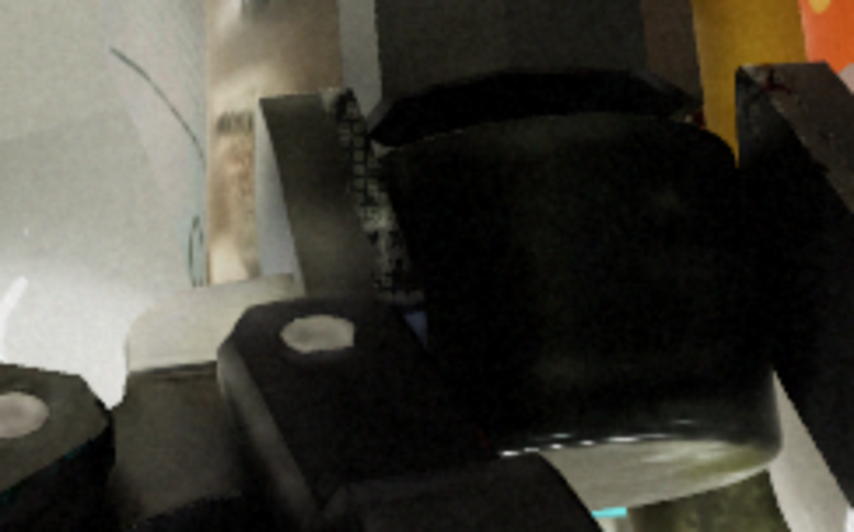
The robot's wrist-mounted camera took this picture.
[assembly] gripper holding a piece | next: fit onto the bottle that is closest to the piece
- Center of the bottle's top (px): [522, 121]
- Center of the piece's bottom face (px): [528, 181]
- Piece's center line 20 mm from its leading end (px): [565, 426]
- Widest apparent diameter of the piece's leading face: 410 px
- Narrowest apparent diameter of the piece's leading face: 119 px
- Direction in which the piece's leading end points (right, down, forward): [-0.08, -0.91, 0.40]
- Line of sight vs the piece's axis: 73°
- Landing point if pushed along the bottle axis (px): [523, 134]

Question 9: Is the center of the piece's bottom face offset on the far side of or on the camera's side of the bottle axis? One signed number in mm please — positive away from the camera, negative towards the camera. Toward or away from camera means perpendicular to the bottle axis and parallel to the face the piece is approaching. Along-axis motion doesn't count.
4

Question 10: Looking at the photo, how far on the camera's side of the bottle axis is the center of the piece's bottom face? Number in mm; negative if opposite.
-4

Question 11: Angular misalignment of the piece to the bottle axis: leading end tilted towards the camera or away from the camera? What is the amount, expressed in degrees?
Away, 1°

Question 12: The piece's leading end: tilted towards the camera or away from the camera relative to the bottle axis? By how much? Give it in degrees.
Away, 1°

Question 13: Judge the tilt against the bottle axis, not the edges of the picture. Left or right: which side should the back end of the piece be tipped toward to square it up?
Left
